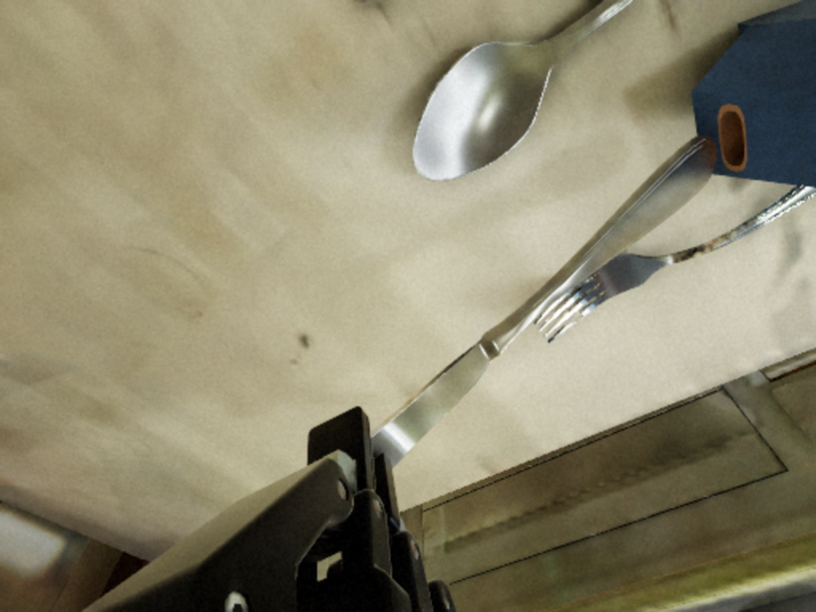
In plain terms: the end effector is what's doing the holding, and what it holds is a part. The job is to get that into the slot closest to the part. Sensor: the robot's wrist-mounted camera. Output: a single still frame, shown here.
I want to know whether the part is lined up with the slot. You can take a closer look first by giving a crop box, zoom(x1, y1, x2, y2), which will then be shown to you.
zoom(580, 60, 810, 290)
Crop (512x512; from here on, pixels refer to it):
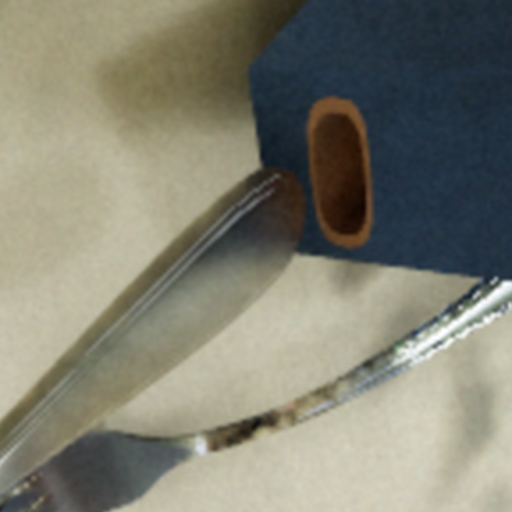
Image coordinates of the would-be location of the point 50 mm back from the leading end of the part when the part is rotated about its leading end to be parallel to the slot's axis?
(118, 406)
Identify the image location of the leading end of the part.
(295, 200)
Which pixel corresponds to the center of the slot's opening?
(340, 176)
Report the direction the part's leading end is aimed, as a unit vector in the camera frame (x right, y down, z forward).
[0.75, -0.65, 0.11]
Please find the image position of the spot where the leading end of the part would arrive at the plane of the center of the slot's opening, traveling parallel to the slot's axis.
(308, 184)
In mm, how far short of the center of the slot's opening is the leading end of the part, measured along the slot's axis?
4 mm
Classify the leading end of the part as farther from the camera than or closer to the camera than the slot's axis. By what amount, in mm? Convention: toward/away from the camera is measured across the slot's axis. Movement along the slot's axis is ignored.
Farther, 5 mm
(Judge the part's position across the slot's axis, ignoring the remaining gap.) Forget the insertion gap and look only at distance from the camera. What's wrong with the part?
Too far from the camera.
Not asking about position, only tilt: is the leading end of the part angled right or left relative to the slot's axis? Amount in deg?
Right, 7°
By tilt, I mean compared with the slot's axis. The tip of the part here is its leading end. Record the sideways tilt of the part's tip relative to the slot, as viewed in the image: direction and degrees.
Right, 7°
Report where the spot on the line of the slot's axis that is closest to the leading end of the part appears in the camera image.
(326, 192)
